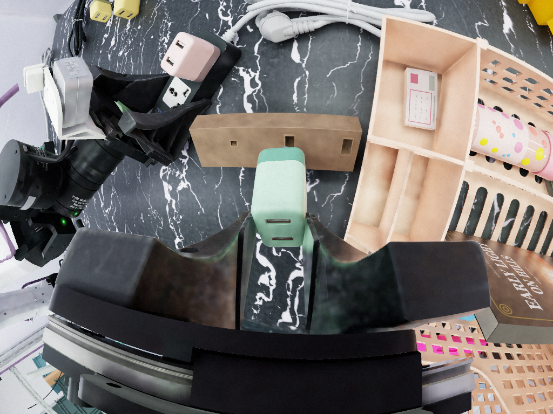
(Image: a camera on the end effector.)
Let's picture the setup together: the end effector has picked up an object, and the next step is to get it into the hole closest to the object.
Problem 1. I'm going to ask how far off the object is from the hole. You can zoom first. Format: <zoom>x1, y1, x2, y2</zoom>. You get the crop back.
<zoom>230, 90, 380, 240</zoom>
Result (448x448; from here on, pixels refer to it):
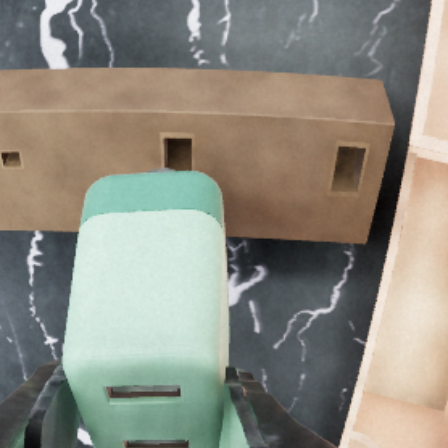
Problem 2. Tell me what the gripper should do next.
Turn the object 5 deg clockwise, as seen from its back end. Move the object 2.4 mm to the right and 8.3 mm away from the viewer. Then guide it straight in.
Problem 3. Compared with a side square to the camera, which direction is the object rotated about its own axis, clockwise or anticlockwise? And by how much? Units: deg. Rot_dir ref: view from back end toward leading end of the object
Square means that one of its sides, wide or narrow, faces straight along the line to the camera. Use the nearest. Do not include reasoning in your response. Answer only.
Anticlockwise, 9 deg
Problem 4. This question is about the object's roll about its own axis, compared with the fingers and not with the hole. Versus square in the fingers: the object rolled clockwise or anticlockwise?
Anticlockwise
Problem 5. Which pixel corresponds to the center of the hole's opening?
(177, 161)
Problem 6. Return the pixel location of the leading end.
(165, 191)
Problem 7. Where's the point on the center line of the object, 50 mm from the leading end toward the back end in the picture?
(153, 371)
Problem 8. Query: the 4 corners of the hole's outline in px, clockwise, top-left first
(163, 137), (191, 138), (191, 183), (164, 182)
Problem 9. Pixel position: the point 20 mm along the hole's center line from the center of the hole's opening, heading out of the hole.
(173, 212)
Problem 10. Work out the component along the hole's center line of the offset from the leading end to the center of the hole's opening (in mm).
22.2 mm
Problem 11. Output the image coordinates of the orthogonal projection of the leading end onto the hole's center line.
(172, 218)
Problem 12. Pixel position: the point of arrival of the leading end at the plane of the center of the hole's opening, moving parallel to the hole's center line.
(170, 134)
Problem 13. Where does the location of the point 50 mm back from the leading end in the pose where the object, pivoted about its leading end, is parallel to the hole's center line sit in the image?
(146, 370)
